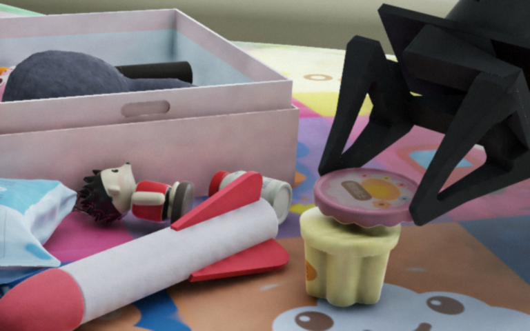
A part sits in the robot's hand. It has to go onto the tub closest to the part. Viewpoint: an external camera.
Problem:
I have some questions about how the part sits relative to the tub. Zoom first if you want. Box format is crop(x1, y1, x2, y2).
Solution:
crop(230, 90, 450, 310)
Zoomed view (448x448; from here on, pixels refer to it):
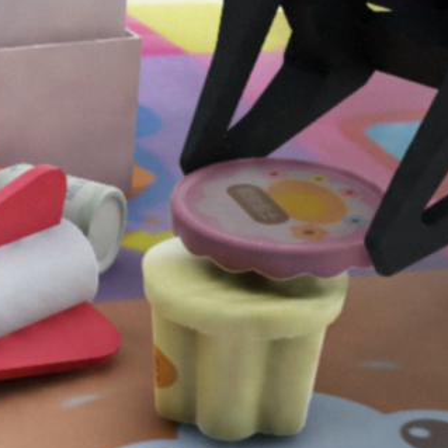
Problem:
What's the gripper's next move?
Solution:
Tilt the part's rear end 3.4 deg away from the viewer, pivoting on its bottom. Move the part 0.0084 m to the left and 0.0122 m toward the viewer. Then guide it straight on.
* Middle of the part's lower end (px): [282, 231]
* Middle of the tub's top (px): [245, 270]
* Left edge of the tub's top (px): [141, 260]
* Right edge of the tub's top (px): [349, 280]
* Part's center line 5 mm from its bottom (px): [283, 214]
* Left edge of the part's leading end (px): [170, 223]
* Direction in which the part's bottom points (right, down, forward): [-0.03, 0.92, 0.40]
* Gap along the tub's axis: 0.0064 m
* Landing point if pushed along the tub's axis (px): [280, 255]
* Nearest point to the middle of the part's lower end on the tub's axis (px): [247, 246]
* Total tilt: 3.6 deg
